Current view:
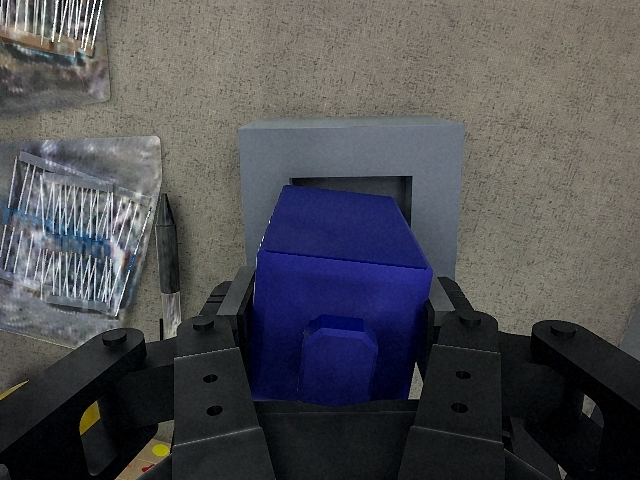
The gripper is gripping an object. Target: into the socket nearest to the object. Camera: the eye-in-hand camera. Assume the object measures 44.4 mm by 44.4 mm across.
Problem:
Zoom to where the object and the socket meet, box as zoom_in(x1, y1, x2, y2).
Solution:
zoom_in(180, 180, 470, 470)
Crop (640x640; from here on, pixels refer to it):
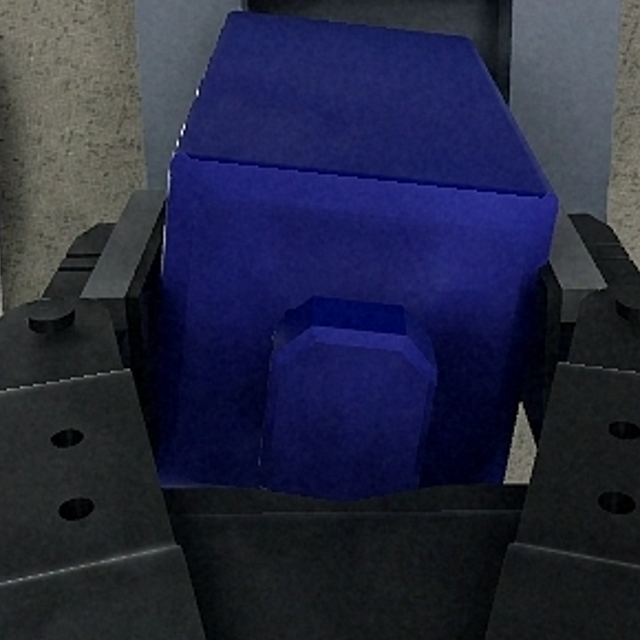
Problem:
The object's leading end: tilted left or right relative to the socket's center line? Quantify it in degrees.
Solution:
0 degrees
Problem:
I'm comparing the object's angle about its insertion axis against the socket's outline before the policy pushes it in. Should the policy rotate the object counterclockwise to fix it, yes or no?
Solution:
Yes.
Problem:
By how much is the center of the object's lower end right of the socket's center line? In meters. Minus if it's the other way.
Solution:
-0.008
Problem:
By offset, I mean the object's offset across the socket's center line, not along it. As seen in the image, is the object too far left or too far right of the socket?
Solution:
Too far left
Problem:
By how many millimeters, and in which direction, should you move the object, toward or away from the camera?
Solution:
1 mm toward the camera
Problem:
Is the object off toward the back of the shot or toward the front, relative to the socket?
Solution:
Toward the back
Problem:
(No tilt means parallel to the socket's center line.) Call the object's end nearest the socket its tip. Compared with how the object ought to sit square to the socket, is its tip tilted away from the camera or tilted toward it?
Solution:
Toward it
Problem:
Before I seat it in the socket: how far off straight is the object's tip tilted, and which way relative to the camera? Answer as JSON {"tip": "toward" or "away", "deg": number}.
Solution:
{"tip": "toward", "deg": 2}
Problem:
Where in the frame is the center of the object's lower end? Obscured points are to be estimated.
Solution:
x=335, y=138
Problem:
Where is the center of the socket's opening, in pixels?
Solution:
x=377, y=123
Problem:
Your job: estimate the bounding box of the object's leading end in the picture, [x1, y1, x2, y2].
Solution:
[206, 8, 473, 259]
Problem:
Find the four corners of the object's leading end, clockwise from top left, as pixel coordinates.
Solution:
x=227, y=8, x=473, y=36, x=436, y=259, x=206, y=234
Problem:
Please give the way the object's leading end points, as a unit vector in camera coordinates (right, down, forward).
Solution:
[0.01, -0.32, 0.95]
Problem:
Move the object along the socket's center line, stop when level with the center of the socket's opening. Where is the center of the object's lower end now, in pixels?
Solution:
x=335, y=135
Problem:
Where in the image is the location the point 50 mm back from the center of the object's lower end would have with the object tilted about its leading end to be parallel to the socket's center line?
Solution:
x=340, y=242
